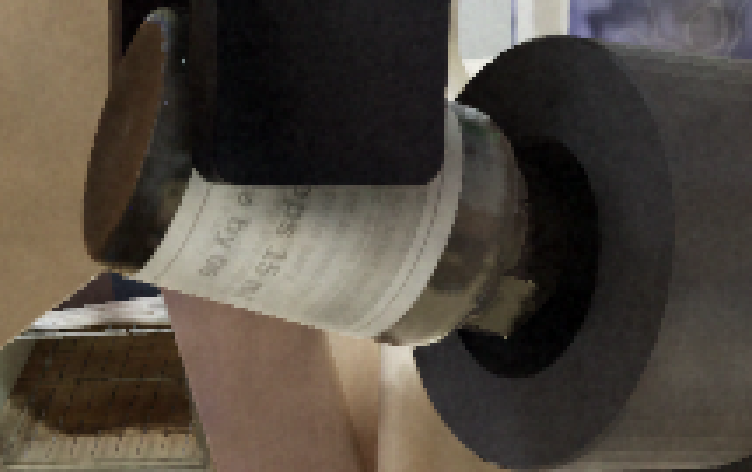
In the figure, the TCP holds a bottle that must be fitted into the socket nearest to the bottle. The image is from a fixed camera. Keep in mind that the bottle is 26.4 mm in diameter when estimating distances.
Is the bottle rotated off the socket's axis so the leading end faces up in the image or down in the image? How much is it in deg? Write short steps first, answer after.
Leading end at (514, 255)
30 mm back along its center line: (270, 179)
If it were straight, that would be at (264, 242)
The difference has a component of 62.7 px up in the image
At about 10.04 px/mm, that's 62.7 / 10.04 = 6.2 mm
Its back end leans asin(6.2 / 30) = 12° that way, so its leading end points down in the image
=> down, 12°
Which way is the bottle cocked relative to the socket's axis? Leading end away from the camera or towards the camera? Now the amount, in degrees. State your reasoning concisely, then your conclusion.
If it were straight, the bottle would be seen about 53° from end-on
It's seen about 56° from end-on
Its back end leans 56 - 53 = 3° away from the camera, so its leading end points towards the camera
=> towards, 3°
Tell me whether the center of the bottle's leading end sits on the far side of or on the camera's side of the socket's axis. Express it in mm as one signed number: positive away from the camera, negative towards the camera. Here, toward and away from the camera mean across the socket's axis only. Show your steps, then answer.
Leading end at (514, 255), socket at (514, 256)
Gap along the axis ≈ 2.4 mm
Pushed straight in, it lands at (532, 256)
Its miss has a component of 17.4 px towards the camera
Scale that way ≈ 5.62 px/mm
Offset = 17.4 / 5.62 = 3.1 mm
=> -3.1
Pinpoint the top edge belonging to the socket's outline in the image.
(525, 131)
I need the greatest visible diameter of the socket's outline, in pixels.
248 px
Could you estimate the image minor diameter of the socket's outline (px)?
152 px
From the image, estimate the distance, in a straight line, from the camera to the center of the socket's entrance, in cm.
13.4 cm
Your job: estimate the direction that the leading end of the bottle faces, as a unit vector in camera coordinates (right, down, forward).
[0.92, 0.22, 0.33]
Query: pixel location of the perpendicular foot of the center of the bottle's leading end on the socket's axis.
(497, 255)
